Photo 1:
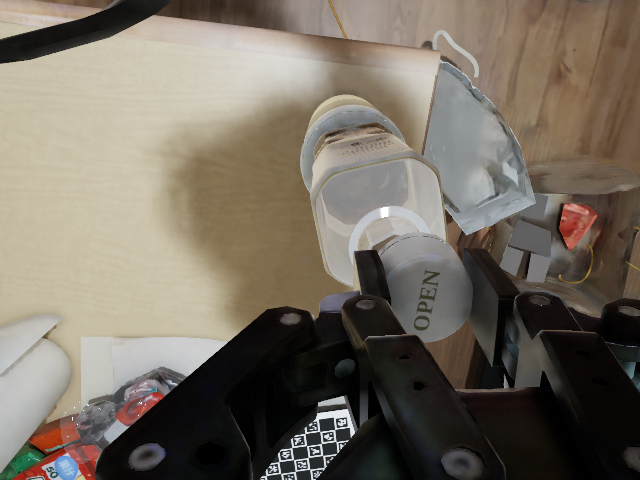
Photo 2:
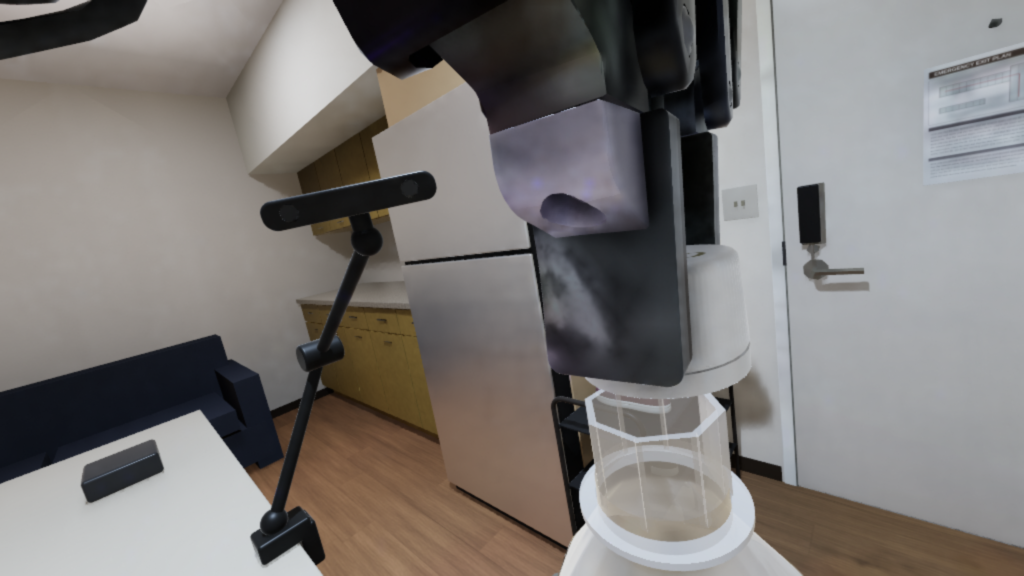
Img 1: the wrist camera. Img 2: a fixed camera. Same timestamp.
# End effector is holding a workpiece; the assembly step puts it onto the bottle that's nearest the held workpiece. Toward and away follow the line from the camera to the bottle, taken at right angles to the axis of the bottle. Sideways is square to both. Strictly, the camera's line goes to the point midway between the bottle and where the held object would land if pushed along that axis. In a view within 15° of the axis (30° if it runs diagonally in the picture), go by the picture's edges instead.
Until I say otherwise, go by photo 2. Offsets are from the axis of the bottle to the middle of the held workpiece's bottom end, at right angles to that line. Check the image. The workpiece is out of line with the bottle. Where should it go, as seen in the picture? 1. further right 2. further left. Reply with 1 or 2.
2
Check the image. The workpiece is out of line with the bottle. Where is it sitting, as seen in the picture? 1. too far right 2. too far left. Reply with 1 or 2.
1
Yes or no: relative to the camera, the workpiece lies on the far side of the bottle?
Yes
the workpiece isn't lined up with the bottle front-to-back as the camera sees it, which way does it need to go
forward, toward the camera
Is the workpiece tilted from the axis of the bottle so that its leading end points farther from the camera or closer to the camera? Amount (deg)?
Farther, 0.4°
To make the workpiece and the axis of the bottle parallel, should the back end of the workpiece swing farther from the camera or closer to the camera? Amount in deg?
Farther, 0.4°
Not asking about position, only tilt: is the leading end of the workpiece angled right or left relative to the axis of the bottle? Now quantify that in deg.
Right, 0.6°
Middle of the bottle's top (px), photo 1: (397, 264)
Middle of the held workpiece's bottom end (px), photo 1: (415, 275)
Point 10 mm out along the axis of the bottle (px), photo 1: (402, 275)
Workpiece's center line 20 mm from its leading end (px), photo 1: (426, 298)
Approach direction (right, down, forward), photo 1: [0.00, -0.31, 0.95]
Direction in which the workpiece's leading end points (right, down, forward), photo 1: [0.01, -0.30, 0.95]
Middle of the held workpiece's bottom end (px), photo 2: (660, 362)
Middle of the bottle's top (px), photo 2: (649, 403)
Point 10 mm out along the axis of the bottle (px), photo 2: (642, 355)
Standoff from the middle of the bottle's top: 6.5 mm
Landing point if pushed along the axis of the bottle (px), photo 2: (664, 392)
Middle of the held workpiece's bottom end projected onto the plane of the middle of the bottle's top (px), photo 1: (412, 268)
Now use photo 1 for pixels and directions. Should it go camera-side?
Yes.
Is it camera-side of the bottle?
No.
